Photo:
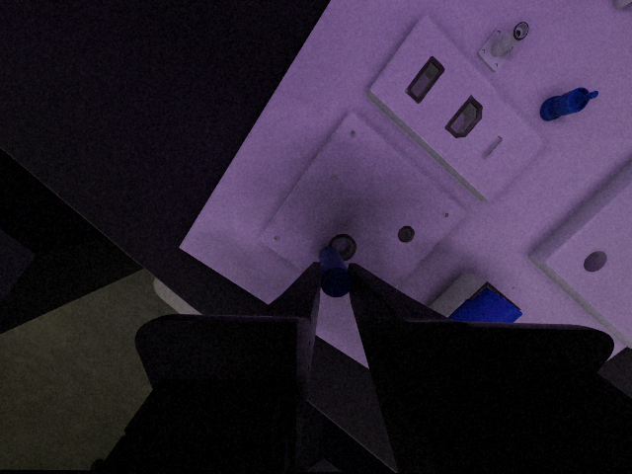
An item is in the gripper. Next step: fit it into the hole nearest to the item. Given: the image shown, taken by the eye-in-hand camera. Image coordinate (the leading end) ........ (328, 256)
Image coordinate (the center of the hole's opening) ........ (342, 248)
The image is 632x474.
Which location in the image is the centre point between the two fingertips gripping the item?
(331, 271)

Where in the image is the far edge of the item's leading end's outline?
(332, 266)

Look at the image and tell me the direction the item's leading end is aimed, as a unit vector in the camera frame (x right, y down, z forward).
[-0.01, -0.16, 0.99]

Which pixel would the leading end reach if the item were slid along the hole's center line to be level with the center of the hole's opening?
(328, 255)

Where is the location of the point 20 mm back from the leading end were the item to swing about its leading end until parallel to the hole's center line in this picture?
(331, 266)

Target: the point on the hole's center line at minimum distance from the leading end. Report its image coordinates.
(342, 249)

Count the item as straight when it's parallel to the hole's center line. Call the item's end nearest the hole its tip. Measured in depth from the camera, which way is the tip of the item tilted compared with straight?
Away from the camera

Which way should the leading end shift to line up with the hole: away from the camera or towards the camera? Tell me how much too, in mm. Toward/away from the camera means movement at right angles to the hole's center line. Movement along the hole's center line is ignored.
2 mm towards

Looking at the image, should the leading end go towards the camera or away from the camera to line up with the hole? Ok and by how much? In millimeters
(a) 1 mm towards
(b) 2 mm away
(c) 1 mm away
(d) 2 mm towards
d

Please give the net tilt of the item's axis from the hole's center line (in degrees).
4.4
